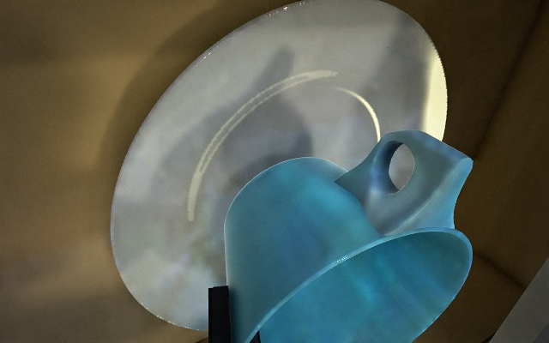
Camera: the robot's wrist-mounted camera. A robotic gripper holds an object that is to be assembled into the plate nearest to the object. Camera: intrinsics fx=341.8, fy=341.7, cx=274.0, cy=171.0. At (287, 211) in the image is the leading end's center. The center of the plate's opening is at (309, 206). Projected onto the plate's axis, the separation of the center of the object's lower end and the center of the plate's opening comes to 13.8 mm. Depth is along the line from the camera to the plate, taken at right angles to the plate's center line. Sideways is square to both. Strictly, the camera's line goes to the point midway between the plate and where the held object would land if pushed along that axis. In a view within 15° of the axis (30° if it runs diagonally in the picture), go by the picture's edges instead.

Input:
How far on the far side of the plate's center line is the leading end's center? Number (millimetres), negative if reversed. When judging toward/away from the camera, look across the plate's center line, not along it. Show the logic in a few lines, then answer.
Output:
Leading end at (287, 211), plate at (309, 206)
Gap along the axis ≈ 13.8 mm
Pushed straight in, it lands at (274, 196)
Its miss has a component of 31.0 px nearer to the camera
Scale that way ≈ 1.17 px/mm
Offset = 31.0 / 1.17 = 26.5 mm
Final answer: -26.5
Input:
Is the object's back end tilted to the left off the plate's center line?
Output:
Yes
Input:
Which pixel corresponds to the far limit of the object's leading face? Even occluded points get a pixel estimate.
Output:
(315, 239)
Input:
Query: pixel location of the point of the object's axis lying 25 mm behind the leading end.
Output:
(311, 247)
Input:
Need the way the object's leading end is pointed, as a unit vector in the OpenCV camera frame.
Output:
[-0.39, -0.56, 0.73]
